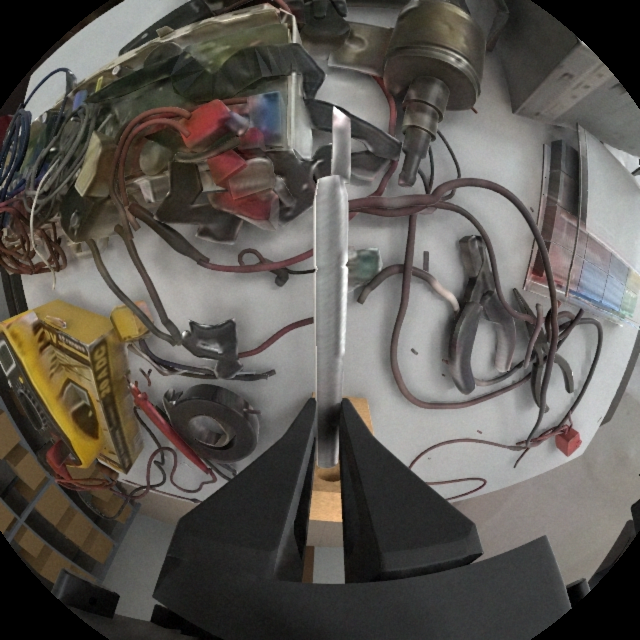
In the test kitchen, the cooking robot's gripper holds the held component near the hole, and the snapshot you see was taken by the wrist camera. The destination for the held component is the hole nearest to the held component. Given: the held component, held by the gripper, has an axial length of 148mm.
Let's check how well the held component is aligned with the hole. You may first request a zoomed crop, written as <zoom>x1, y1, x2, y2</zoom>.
<zoom>260, 410, 360, 510</zoom>
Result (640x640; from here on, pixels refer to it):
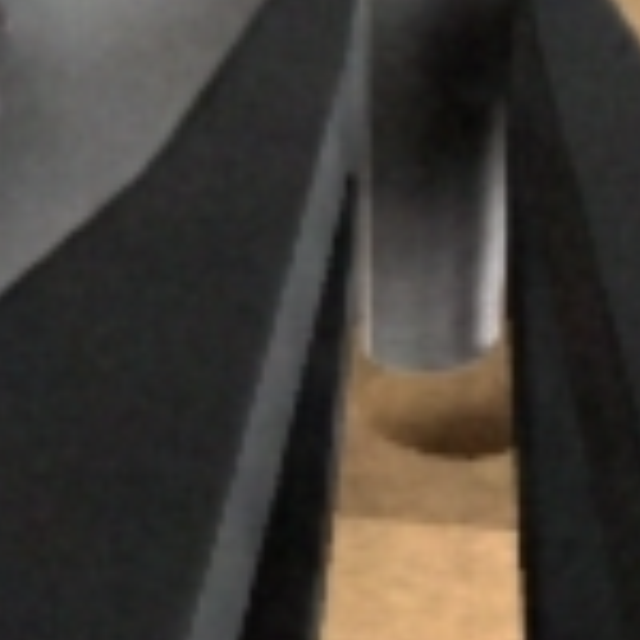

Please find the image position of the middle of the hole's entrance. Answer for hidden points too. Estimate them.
[447, 411]

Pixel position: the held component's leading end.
[425, 355]

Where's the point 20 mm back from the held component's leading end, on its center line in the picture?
[429, 208]

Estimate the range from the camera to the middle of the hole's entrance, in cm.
14.7 cm

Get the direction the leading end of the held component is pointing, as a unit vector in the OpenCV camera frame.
[0.00, 0.90, 0.43]

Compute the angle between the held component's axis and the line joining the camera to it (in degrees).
33°

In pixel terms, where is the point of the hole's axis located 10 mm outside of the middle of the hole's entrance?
[470, 340]

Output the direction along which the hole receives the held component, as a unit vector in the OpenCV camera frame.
[-0.15, 0.93, 0.35]

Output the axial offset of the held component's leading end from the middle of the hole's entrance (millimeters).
7 mm

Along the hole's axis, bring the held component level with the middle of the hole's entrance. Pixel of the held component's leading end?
[412, 401]

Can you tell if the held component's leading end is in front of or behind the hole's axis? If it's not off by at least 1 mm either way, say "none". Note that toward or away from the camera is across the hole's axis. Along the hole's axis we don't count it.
none

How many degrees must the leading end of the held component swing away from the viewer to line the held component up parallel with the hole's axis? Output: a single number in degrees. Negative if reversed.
-7

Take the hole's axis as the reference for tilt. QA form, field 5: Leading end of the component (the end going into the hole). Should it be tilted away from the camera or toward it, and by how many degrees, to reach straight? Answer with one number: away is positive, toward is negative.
-7°

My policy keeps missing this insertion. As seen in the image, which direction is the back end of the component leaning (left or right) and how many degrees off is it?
Left, 7 degrees

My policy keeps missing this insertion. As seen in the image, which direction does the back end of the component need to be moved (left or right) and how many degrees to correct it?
Right, 7 degrees
